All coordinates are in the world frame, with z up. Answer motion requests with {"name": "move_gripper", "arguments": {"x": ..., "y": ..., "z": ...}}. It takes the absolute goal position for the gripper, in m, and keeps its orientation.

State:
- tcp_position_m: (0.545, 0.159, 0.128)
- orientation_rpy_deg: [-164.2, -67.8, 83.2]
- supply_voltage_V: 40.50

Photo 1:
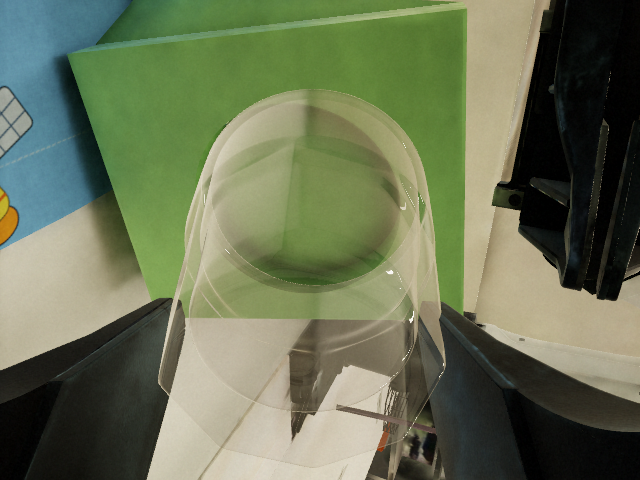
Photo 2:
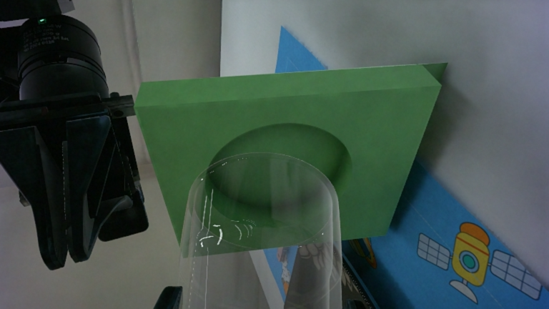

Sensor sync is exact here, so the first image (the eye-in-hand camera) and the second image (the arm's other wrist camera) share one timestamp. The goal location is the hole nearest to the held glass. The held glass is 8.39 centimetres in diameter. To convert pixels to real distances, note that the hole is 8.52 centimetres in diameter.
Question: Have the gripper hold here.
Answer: {"name": "move_gripper", "arguments": {"x": 0.545, "y": 0.159, "z": 0.128}}
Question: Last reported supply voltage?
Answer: 40.50 V
